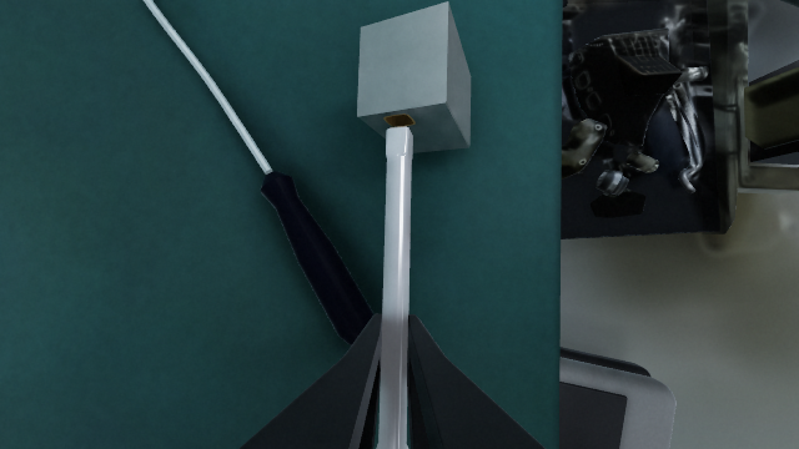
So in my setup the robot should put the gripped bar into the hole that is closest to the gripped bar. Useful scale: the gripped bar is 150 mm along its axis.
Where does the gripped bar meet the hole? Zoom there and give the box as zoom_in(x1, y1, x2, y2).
zoom_in(310, 90, 480, 260)
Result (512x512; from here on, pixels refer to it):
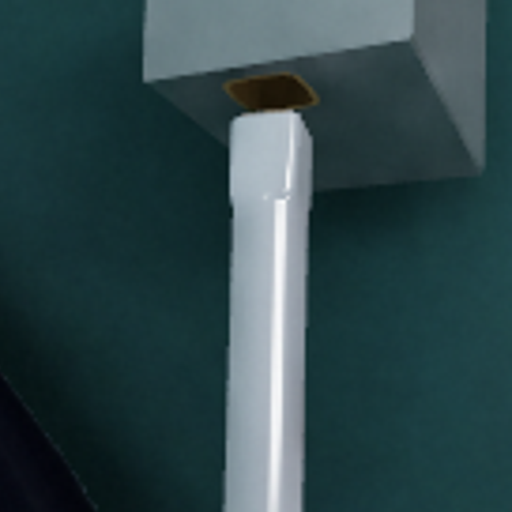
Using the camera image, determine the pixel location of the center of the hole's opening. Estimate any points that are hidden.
(271, 93)
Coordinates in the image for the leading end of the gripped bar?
(272, 123)
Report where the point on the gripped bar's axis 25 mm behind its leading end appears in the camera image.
(268, 301)
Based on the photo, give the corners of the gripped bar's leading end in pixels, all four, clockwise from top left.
(228, 111), (297, 103), (313, 134), (249, 141)
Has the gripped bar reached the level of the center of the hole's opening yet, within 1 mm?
No
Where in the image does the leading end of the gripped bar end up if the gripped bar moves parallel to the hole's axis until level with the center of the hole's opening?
(274, 68)
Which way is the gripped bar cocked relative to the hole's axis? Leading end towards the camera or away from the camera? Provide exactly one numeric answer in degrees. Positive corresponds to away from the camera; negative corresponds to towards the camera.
4.1
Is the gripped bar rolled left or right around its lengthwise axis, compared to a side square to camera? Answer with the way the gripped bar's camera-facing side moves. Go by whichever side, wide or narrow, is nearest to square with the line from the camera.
Left
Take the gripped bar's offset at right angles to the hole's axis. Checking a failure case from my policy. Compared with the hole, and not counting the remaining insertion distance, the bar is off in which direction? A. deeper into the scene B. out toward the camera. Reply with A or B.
B
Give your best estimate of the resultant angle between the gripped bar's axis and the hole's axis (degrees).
4.1°
